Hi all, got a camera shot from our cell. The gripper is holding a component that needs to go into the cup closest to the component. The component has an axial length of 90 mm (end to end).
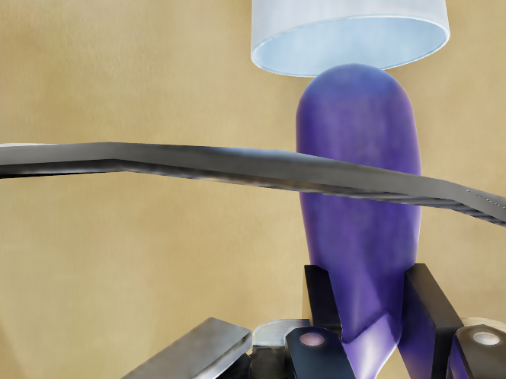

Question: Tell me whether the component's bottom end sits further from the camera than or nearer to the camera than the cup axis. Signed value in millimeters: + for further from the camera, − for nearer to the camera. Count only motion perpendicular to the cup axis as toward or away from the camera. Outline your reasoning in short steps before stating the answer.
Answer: Leading end at (348, 65), cup at (348, 50)
Gap along the axis ≈ 1.8 mm
Pushed straight in, it lands at (348, 58)
Its miss has a component of 7.8 px further from the camera
Scale that way ≈ 1.11 px/mm
Offset = 7.8 / 1.11 = 7.0 mm
Final answer: +7.0

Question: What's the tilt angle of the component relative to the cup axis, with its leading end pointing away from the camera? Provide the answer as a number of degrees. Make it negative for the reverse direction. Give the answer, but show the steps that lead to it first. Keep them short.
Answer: If it were straight, the component would be seen about 75° from end-on
It's seen about 72° from end-on
Its rear end leans 75 - 72 = 3° nearer to the camera, so its leading end points further from the camera
Final answer: +3

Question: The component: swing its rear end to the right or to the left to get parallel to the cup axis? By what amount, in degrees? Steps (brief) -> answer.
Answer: Leading end at (348, 65)
50 mm back along its center line: (362, 257)
If it were straight, that would be at (359, 258)
The difference has a component of 2.7 px to the right
At about 3.92 px/mm, that's 2.7 / 3.92 = 0.7 mm
Its rear end leans asin(0.7 / 50) = 1° that way, so its leading end points to the left
Final answer: Left, 1°
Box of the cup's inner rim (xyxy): [256, 17, 445, 76]
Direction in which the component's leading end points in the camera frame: [-0.07, -1.00, 0.03]
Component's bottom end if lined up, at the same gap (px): (348, 57)
